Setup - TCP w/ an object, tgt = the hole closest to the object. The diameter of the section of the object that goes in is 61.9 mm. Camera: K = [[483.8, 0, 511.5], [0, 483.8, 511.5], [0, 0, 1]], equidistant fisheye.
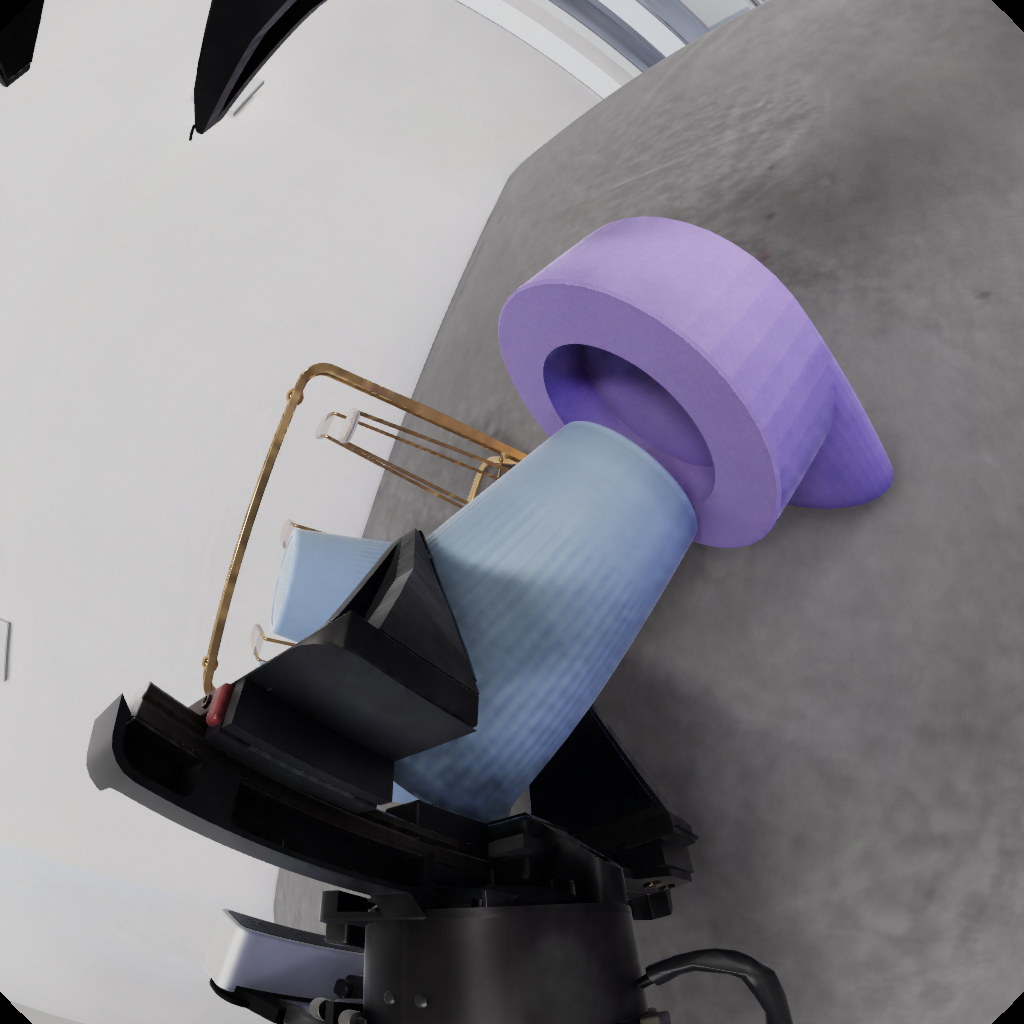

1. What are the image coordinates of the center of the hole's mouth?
[623, 431]

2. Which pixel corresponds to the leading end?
[628, 482]

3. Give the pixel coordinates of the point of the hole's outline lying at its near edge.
[658, 383]

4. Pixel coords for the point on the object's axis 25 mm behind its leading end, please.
[581, 537]

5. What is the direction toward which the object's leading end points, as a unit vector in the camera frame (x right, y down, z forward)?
[0.67, -0.73, 0.17]

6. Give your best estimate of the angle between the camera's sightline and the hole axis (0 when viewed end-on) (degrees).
63

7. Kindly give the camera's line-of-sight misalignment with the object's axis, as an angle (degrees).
68

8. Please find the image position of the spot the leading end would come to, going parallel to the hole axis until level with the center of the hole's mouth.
[630, 479]

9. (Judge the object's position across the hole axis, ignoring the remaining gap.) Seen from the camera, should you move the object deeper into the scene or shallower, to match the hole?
Shallower

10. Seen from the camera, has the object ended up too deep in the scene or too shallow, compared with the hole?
Too deep

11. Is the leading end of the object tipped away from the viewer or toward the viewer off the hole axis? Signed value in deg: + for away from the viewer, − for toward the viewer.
-1
